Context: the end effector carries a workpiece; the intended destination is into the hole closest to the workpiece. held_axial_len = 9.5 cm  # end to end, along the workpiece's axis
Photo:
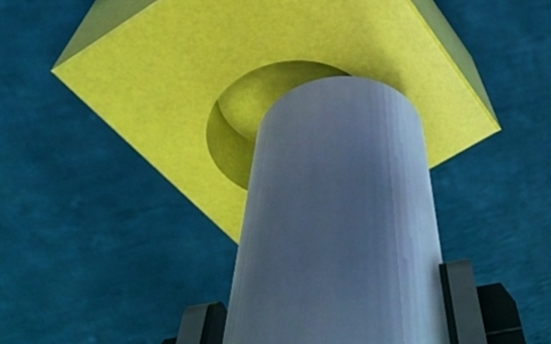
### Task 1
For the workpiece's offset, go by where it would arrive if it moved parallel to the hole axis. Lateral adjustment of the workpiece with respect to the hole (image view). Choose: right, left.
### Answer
Left

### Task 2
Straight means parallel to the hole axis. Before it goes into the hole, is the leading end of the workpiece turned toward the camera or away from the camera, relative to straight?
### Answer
toward

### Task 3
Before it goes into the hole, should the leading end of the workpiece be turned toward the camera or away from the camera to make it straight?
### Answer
away

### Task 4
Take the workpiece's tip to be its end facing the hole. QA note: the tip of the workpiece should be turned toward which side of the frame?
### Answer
Left

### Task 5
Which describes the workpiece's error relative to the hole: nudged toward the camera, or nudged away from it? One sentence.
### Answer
It's nudged toward the camera.
